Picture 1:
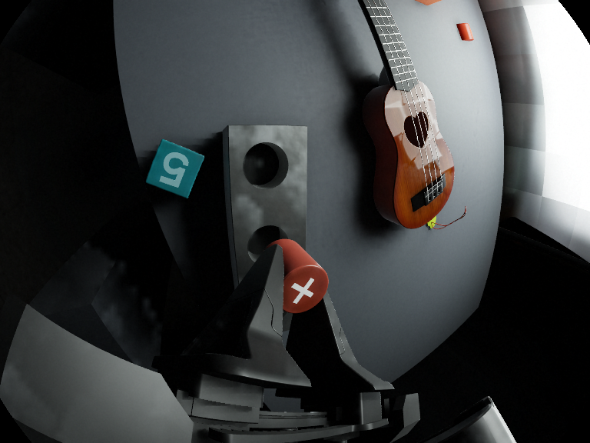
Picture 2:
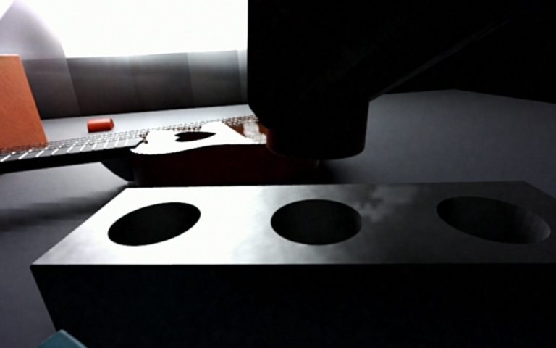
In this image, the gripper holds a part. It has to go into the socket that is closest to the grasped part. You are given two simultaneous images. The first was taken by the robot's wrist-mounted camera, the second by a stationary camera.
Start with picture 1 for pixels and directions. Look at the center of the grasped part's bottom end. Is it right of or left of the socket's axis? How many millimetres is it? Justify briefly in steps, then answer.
Leading end at x=280, y=260, socket at x=268, y=246
Gap along the axis ≈ 23.9 mm
Pushed straight in, it lands at x=269, y=245
Its miss has a component of 0.9 px right
Scale that way ≈ 1.42 px/mm
Offset = 0.9 / 1.42 = 0.6 mm
Answer: right, 0.6 mm
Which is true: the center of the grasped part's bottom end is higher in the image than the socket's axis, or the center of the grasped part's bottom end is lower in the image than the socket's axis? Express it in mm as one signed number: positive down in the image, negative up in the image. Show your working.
Leading end at x=280, y=260, socket at x=268, y=246
Gap along the axis ≈ 23.9 mm
Pushed straight in, it lands at x=269, y=245
Its miss has a component of 0.3 px up in the image
Scale that way ≈ 1.35 px/mm
Offset = 0.3 / 1.35 = 0.2 mm
Answer: -0.2
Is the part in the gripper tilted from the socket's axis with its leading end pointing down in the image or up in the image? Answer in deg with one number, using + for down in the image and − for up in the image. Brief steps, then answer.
Leading end at x=280, y=260
30 mm back along its center line: x=303, y=288
If it were straight, that would be at x=301, y=286
The difference has a component of 2.5 px down in the image
At about 1.69 px/mm, that's 2.5 / 1.69 = 1.5 mm
Its rear end leans asin(1.5 / 30) = 3° that way, so its leading end points up in the image
Answer: -3
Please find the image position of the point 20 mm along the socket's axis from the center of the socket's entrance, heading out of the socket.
x=277, y=258
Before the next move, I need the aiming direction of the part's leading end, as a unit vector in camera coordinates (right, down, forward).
[-0.42, -0.32, 0.85]
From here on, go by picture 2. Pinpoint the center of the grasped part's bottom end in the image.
x=314, y=147
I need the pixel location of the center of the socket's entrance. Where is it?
x=315, y=219
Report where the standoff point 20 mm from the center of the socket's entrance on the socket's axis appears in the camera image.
x=315, y=160
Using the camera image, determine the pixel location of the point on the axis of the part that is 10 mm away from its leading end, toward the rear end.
x=316, y=114
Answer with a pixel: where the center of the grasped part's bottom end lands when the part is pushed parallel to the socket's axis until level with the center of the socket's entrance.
x=315, y=218
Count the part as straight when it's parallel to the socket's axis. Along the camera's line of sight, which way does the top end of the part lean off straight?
Away from the camera
